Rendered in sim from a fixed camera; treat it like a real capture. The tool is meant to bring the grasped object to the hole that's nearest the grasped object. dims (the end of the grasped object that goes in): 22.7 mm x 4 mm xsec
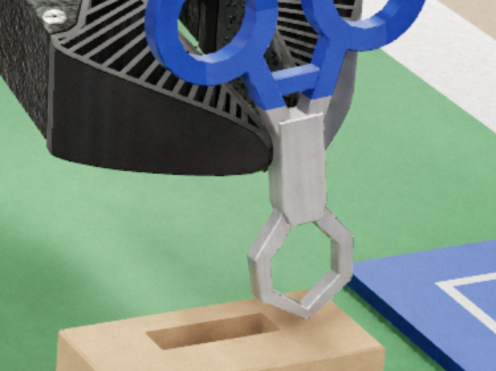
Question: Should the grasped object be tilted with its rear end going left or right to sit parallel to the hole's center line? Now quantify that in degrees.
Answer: right, 7°

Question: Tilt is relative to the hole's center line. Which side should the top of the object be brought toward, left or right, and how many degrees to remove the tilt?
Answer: Right, 7°

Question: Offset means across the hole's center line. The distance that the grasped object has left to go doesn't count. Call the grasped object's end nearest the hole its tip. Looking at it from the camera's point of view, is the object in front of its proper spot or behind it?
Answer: behind

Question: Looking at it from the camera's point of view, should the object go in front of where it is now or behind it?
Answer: front

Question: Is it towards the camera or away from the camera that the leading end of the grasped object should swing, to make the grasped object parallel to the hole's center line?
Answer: away

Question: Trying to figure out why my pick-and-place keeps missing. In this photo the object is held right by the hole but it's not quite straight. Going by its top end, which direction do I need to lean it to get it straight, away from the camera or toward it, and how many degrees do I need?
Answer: Toward the camera, 2°

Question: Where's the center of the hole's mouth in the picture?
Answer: (212, 331)

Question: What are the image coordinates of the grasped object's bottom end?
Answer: (303, 316)

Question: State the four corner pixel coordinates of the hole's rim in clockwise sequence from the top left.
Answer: (144, 332), (262, 312), (281, 330), (162, 350)

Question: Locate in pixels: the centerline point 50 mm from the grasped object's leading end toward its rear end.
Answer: (293, 88)

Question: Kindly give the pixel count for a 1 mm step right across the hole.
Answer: 4.9

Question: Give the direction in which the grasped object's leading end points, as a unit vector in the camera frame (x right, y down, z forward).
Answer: [0.08, 0.91, 0.41]

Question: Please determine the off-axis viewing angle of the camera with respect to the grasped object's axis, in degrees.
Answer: 65°
